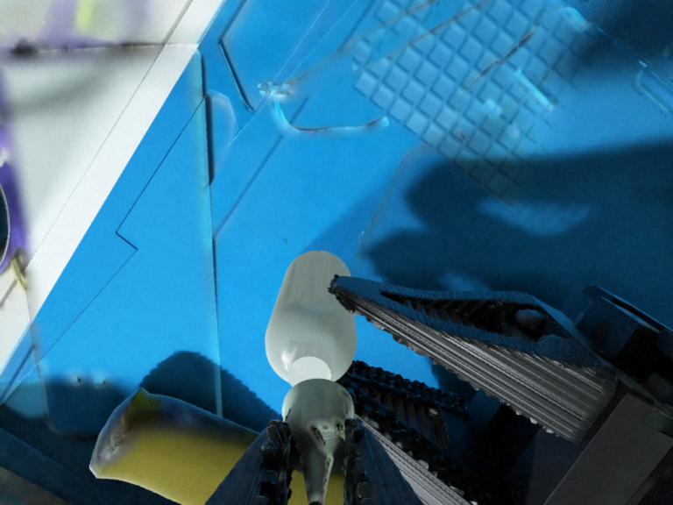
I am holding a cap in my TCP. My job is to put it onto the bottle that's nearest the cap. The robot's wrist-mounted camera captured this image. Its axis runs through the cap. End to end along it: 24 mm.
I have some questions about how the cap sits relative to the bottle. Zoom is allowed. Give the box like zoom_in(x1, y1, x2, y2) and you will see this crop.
zoom_in(180, 255, 430, 505)
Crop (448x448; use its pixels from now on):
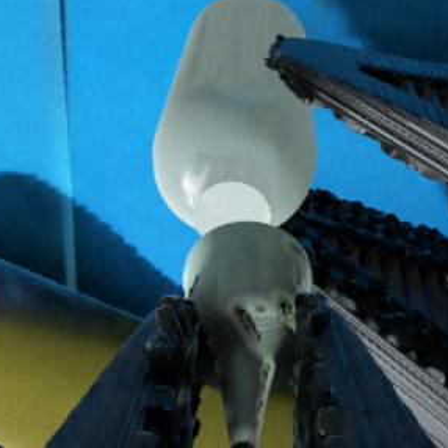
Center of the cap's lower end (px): (247, 272)
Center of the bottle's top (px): (232, 216)
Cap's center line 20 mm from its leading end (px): (243, 415)
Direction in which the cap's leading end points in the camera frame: [-0.01, -0.39, 0.92]
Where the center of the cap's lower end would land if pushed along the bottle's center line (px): (253, 188)
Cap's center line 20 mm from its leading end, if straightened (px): (240, 392)
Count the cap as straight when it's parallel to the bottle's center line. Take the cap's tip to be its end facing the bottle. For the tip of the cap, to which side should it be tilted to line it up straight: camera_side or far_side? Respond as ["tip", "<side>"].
["tip", "far_side"]
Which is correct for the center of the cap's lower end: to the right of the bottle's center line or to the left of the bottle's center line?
Right
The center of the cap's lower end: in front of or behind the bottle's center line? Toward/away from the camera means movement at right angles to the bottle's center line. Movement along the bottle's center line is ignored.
In front
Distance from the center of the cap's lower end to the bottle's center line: 0.53 cm
